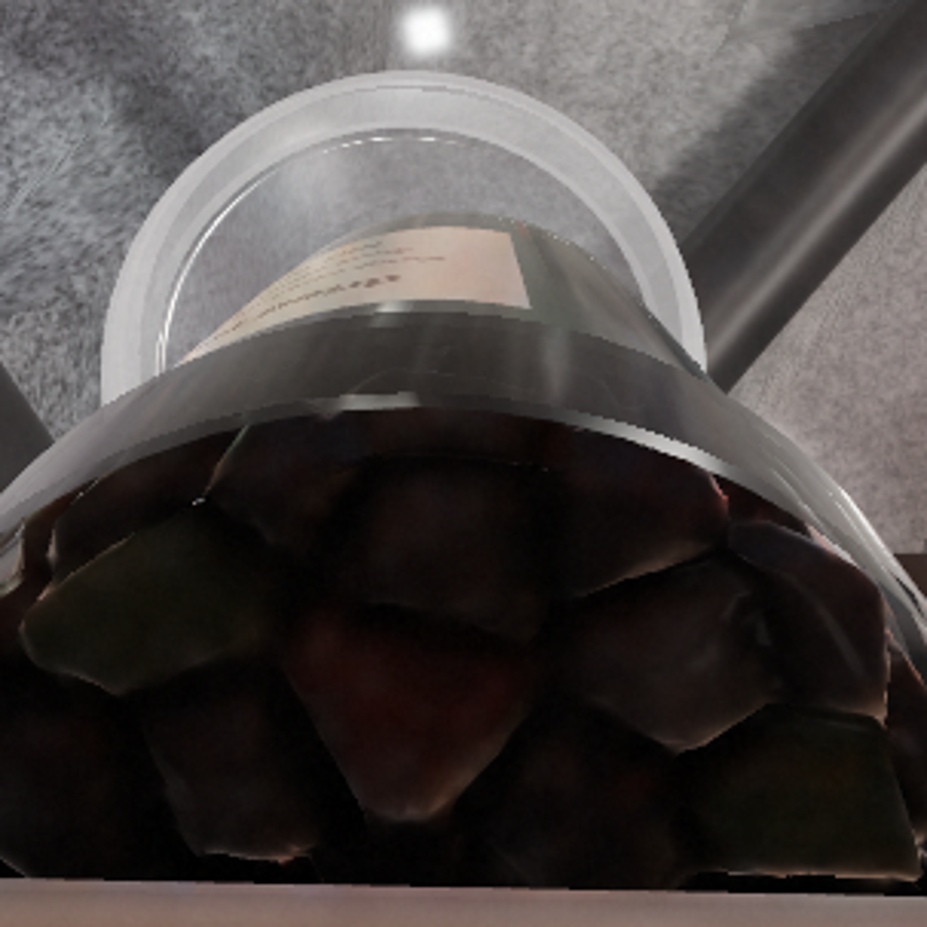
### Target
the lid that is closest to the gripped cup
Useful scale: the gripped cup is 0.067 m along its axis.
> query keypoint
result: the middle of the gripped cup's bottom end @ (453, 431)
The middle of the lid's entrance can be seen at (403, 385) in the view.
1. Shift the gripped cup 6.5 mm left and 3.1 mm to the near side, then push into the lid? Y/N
No. Tilt the gripped cup's back end 4 deg to the near side, pivoting on its leading end. Then make that move, and push it straight in.
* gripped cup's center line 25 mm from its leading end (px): (445, 556)
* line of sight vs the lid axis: 19 deg
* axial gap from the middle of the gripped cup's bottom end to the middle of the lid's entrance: 2.9 mm
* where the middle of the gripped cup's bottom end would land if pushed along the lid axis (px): (454, 422)
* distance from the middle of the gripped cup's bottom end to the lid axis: 7.2 mm
